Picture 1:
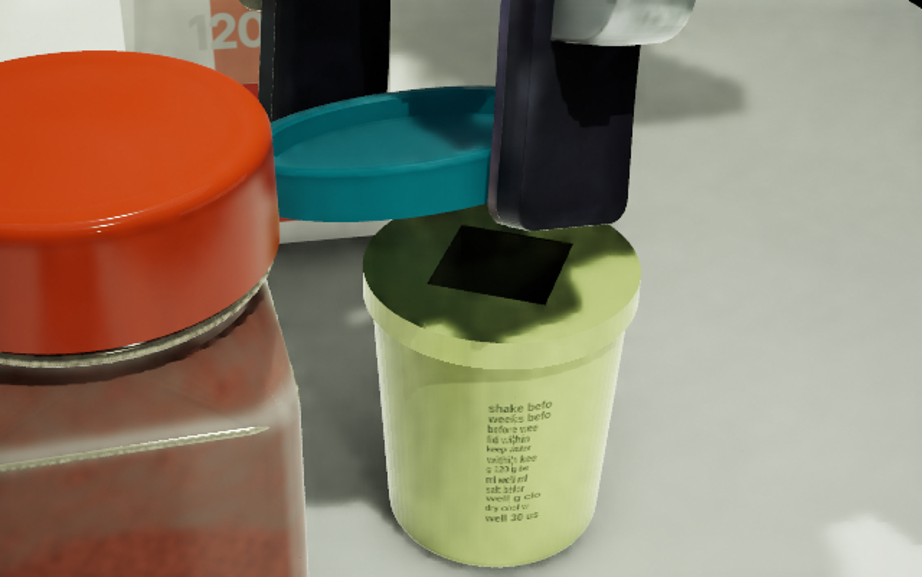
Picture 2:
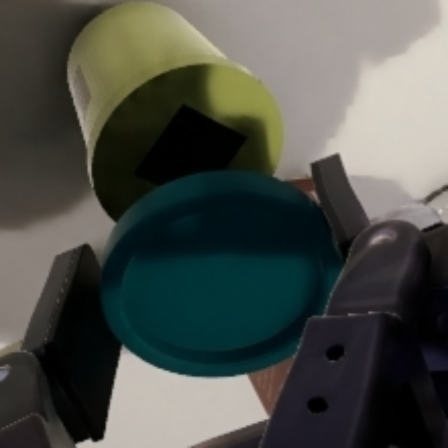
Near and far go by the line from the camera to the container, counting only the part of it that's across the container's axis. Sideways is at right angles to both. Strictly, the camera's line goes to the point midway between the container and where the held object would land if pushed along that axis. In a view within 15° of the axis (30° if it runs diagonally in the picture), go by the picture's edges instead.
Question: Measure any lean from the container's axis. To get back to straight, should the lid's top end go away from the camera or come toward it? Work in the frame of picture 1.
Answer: Toward

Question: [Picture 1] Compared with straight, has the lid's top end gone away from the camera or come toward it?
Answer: Away

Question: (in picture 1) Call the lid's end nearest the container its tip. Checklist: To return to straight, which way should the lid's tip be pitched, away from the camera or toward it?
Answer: The tip should be pitched 13° away from the camera.

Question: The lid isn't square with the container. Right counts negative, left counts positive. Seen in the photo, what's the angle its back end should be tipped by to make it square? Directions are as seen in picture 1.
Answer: -8°

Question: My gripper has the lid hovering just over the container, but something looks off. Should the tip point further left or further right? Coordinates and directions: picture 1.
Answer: Further left.

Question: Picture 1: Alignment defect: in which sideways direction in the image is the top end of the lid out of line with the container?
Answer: Left

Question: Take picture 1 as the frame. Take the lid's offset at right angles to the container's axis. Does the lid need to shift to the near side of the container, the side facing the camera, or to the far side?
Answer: far

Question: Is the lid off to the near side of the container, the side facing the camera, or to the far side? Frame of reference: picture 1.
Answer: near

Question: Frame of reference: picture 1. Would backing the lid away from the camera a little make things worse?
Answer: No

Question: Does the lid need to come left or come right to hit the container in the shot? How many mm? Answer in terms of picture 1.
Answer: Right, 15 mm
